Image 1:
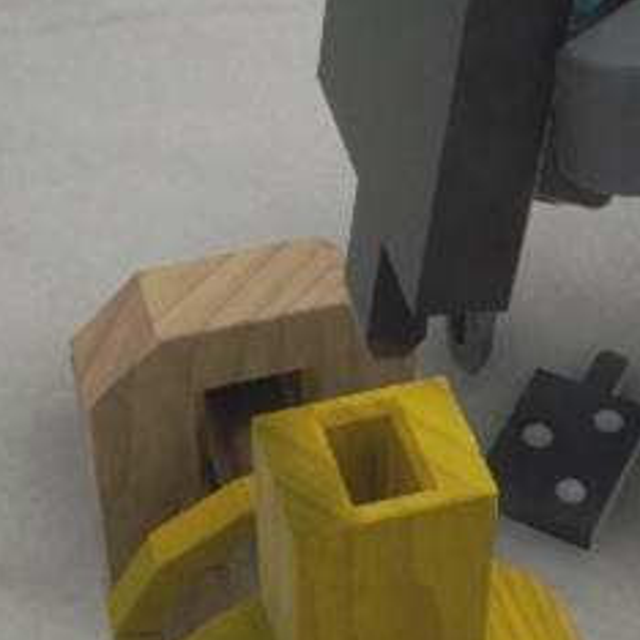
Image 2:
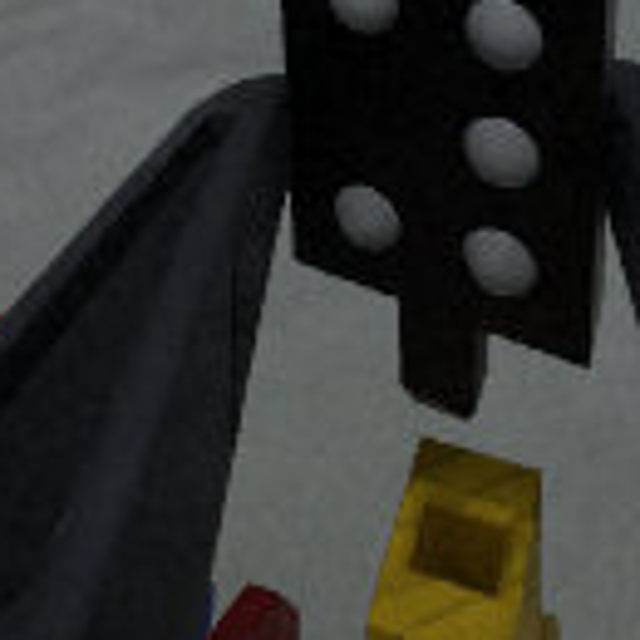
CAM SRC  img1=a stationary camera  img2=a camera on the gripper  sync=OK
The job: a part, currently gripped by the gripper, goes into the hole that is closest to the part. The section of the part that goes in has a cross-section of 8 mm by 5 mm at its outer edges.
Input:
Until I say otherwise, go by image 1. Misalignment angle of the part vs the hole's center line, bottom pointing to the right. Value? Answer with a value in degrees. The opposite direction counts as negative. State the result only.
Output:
-6
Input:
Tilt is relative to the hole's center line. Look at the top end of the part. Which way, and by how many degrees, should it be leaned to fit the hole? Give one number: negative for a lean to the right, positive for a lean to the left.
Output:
+6°
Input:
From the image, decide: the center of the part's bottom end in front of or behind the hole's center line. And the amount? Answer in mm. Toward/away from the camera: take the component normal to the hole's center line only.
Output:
in front, 1.5 mm
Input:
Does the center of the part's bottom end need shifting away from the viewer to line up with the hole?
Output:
yes
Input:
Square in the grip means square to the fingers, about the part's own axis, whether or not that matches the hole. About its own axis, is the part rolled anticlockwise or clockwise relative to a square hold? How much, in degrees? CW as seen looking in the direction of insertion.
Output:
clockwise, 21°
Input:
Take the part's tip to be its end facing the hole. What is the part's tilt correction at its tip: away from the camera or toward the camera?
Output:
The tip needs 4° away from the camera.
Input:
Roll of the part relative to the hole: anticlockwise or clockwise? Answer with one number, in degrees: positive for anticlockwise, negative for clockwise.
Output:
-4
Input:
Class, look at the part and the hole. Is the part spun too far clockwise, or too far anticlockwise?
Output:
clockwise
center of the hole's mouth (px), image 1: (372, 451)
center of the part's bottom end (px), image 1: (380, 335)
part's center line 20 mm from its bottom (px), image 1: (413, 132)
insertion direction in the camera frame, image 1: [0.05, 0.77, 0.64]
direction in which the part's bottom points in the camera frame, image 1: [-0.07, 0.81, 0.58]
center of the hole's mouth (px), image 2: (459, 539)
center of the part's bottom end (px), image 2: (444, 396)
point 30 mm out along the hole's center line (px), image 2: (459, 272)
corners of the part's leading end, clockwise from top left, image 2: (419, 364), (483, 389), (471, 431), (405, 404)
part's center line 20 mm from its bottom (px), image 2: (444, 239)
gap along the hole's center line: 15.8 mm
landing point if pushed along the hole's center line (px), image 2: (445, 534)
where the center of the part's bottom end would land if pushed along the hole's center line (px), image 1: (378, 465)
